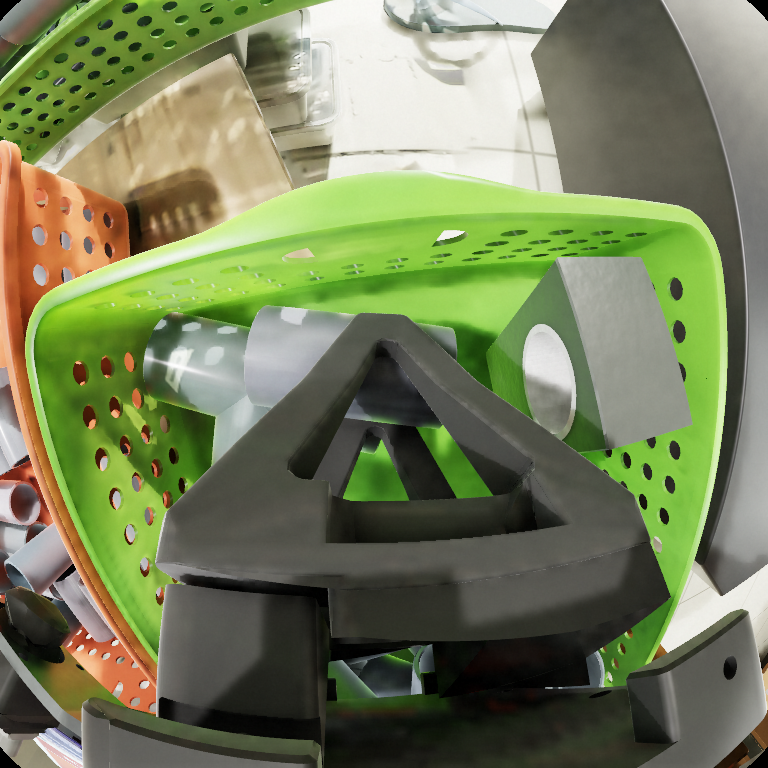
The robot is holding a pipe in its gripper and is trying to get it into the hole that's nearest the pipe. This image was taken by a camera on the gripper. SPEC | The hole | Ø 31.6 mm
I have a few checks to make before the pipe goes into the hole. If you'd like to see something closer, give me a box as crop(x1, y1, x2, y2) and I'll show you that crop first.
crop(250, 100, 690, 540)
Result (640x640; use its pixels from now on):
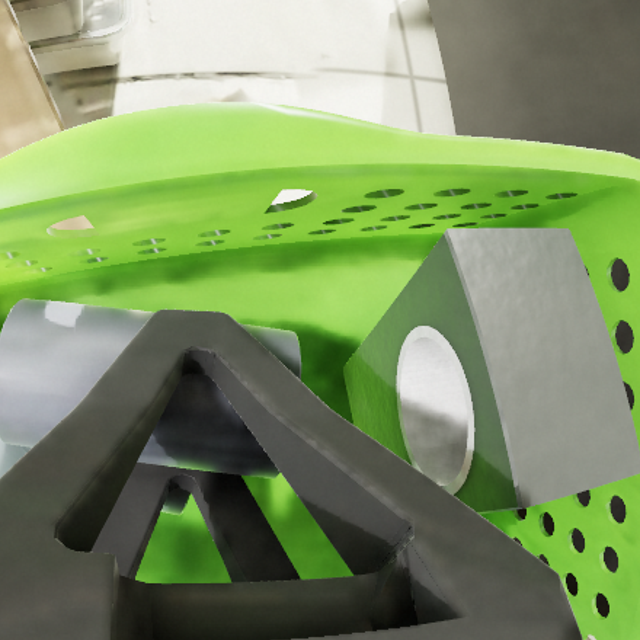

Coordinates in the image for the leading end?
[282, 405]

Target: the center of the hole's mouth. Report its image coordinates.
[430, 412]

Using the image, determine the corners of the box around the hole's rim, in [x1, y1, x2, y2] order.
[400, 337, 467, 485]

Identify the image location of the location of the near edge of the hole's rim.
[466, 408]

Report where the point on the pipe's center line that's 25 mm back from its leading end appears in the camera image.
[162, 389]

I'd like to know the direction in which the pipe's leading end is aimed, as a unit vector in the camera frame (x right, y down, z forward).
[0.99, 0.13, 0.03]

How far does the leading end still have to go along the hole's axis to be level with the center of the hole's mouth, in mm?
30.9 mm

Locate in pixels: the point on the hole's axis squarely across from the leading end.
[290, 433]

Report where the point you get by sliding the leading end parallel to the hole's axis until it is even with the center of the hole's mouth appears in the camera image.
[417, 385]

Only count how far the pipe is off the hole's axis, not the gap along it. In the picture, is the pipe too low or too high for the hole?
It's too high in the picture.

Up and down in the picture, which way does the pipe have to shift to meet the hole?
Down

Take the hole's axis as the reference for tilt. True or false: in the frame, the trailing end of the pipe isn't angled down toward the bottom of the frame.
True

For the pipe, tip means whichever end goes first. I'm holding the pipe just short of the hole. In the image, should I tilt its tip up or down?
Up

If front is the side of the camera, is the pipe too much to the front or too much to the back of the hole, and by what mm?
Too much to the back, 4.5 mm.

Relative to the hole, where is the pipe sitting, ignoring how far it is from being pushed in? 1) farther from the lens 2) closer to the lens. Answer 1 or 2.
1

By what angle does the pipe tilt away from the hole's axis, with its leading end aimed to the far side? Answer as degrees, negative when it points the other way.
2
